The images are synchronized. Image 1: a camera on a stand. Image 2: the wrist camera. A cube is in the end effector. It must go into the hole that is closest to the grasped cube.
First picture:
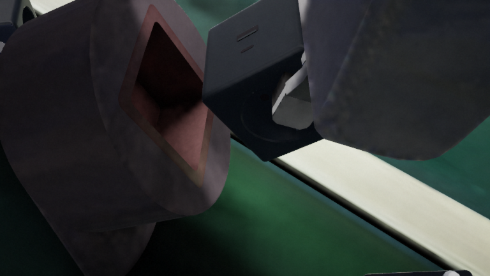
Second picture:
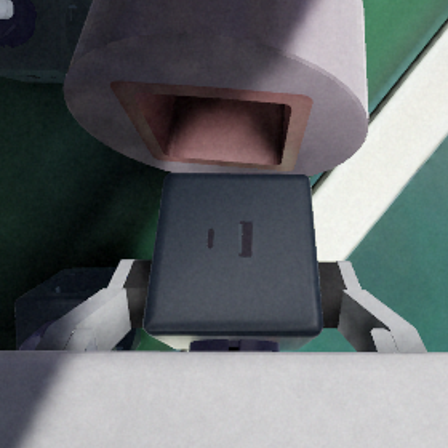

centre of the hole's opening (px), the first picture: (176, 96)
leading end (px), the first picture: (233, 97)
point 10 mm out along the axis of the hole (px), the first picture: (192, 91)
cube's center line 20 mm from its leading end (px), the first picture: (264, 82)
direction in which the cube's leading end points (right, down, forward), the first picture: [-0.83, 0.36, 0.42]
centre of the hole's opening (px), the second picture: (217, 134)
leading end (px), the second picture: (238, 199)
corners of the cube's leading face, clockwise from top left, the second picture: (167, 169), (307, 170), (292, 222), (186, 221)
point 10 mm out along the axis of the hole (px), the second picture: (214, 156)
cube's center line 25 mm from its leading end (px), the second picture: (237, 255)
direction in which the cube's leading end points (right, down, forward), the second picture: [0.01, -0.84, 0.54]
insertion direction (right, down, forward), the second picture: [0.09, -0.91, 0.42]
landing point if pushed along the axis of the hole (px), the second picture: (243, 156)
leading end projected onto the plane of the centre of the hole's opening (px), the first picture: (199, 107)

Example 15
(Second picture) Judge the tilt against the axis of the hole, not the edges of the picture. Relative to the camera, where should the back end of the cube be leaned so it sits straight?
Away from the camera

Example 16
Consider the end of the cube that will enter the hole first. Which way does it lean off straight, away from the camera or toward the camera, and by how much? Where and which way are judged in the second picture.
Away from the camera, 8°

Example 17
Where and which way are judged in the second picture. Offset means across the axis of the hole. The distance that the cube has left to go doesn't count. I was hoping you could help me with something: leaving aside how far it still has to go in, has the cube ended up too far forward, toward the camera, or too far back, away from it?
back

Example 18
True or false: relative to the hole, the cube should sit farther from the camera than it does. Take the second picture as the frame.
False

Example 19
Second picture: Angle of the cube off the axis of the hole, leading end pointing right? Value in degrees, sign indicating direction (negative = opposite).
-4
